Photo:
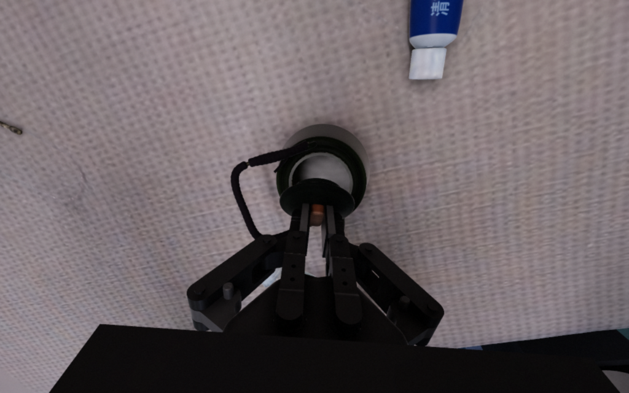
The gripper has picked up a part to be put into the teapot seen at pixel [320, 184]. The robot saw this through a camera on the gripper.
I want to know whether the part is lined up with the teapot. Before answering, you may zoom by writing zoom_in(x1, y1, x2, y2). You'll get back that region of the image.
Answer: zoom_in(270, 130, 380, 240)
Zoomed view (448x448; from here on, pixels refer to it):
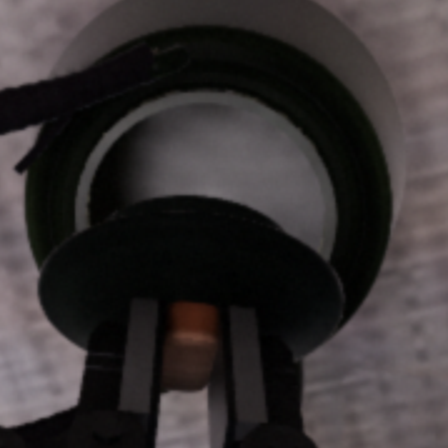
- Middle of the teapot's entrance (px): [204, 221]
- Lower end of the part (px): [193, 254]
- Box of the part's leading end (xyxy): [91, 194, 294, 305]
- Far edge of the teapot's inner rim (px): [181, 328]
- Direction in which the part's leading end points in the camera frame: [0.06, -0.85, 0.53]
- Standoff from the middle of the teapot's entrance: 21.8 mm
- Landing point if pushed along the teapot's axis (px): [200, 220]
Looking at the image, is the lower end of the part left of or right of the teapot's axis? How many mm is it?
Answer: 1.0 mm left
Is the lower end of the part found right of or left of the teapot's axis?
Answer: Left
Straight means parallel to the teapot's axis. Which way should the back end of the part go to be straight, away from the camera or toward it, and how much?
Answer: Toward the camera, 36 degrees.
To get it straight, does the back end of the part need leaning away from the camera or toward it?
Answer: Toward the camera
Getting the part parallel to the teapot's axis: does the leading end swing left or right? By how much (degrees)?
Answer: 7° right
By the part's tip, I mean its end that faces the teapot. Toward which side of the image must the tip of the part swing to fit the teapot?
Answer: Right
